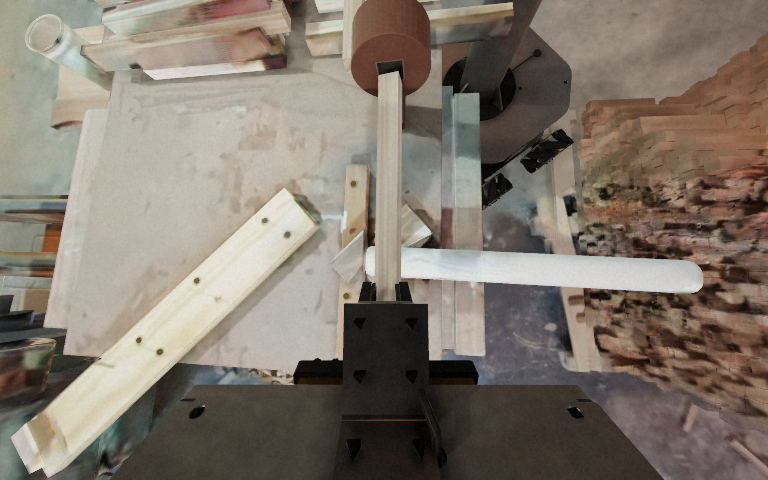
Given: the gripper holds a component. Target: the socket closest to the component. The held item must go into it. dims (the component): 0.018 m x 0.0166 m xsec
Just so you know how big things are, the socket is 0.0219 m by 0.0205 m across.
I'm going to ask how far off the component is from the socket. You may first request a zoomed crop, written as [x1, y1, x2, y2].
[350, 50, 450, 150]
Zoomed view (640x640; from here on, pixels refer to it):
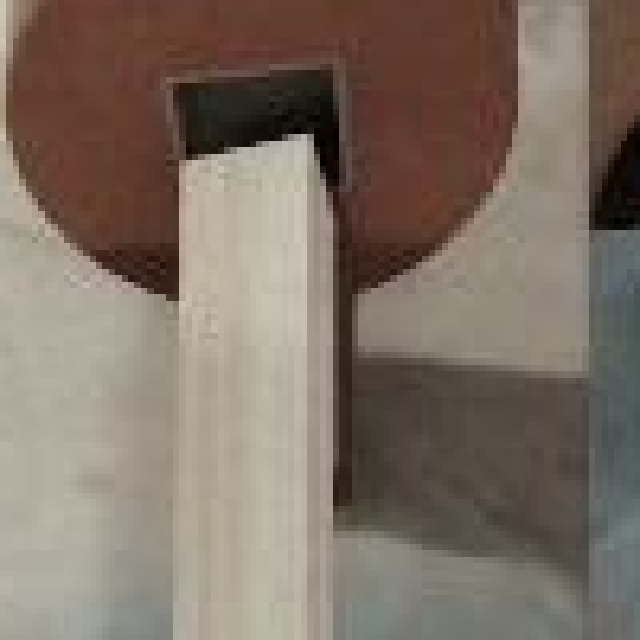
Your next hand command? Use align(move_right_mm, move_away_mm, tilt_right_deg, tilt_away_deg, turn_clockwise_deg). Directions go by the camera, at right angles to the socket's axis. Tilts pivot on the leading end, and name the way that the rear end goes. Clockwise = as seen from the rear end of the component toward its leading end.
align(-0.1, -0.3, 0, 0, 7)
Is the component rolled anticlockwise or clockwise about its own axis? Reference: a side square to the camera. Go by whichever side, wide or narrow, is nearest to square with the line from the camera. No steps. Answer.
anticlockwise
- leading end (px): (260, 192)
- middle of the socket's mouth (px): (260, 137)
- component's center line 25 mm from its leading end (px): (258, 358)
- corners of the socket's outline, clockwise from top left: (170, 84), (333, 65), (343, 185), (194, 201)
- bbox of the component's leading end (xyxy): [181, 132, 335, 247]
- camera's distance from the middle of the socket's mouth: 26.5 cm
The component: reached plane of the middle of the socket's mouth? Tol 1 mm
no
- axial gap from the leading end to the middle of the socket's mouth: 8 mm
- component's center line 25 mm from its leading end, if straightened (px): (259, 358)
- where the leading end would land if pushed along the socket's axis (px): (260, 138)
